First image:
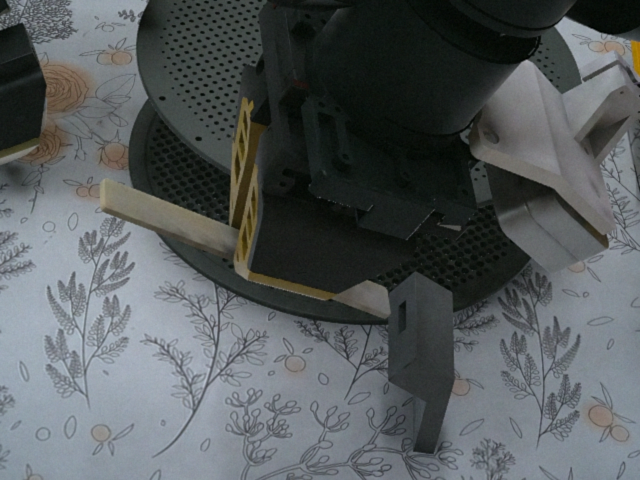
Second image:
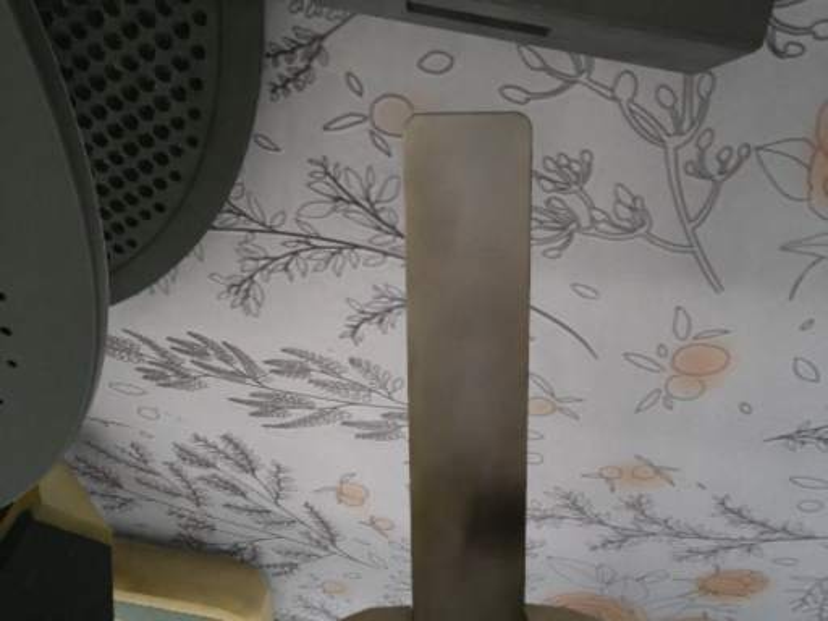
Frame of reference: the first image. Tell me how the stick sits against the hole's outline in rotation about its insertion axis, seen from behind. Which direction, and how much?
Clockwise, 2 degrees

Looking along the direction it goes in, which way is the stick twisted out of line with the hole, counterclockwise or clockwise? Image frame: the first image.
It's twisted 2° clockwise out of line.

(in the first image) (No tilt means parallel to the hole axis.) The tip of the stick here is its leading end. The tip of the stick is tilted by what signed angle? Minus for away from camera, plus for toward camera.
-9°

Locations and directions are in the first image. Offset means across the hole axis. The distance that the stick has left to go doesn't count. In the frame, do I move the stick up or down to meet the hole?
down

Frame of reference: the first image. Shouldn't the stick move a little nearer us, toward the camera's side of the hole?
No

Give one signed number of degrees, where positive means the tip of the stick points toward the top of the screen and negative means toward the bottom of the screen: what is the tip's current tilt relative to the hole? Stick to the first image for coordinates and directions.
7

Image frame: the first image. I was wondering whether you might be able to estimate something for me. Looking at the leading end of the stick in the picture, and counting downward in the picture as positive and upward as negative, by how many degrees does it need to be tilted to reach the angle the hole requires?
+7°

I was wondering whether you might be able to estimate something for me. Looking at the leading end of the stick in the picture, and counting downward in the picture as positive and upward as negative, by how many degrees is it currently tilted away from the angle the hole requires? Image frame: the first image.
-7°
